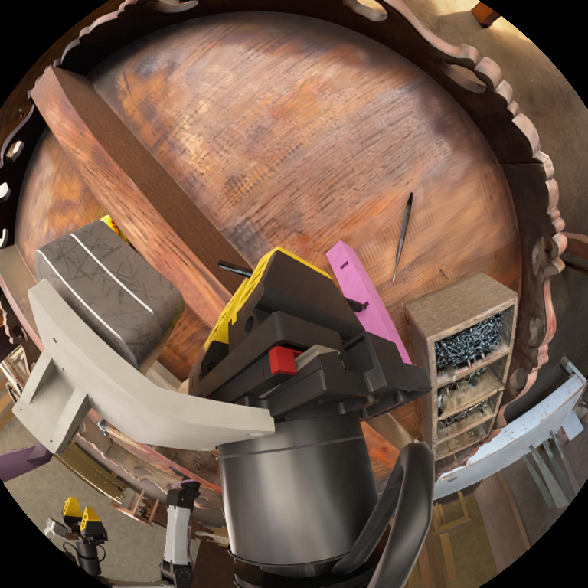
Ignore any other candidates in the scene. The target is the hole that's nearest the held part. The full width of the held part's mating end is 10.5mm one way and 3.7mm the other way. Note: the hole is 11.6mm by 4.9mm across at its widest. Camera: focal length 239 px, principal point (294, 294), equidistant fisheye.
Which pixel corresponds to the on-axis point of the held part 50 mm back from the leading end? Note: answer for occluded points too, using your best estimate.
(327, 298)
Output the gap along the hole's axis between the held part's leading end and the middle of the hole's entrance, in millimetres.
0.8 mm
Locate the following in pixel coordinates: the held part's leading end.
(362, 308)
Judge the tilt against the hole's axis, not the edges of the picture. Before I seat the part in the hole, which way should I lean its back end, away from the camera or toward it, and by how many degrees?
Away from the camera, by 5 degrees.
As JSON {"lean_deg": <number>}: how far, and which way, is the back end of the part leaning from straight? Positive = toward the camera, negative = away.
{"lean_deg": 5}
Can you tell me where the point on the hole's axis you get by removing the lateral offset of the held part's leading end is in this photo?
(363, 306)
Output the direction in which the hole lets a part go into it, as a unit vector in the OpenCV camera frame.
[0.75, 0.32, 0.58]
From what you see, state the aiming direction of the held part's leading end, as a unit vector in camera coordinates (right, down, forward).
[0.74, 0.20, 0.64]
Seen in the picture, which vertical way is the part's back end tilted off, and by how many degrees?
Down, 6°
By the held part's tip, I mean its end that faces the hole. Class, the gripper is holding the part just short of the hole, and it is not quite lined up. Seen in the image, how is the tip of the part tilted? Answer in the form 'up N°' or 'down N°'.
up 6°
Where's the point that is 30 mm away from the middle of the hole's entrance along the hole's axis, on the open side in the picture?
(343, 295)
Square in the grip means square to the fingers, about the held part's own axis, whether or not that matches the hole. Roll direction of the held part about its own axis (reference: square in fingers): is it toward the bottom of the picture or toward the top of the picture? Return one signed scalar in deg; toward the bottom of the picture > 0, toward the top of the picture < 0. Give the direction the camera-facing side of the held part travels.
8
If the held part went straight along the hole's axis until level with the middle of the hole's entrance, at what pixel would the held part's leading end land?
(362, 309)
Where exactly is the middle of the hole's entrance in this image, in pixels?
(363, 306)
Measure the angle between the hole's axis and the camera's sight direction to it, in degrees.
38°
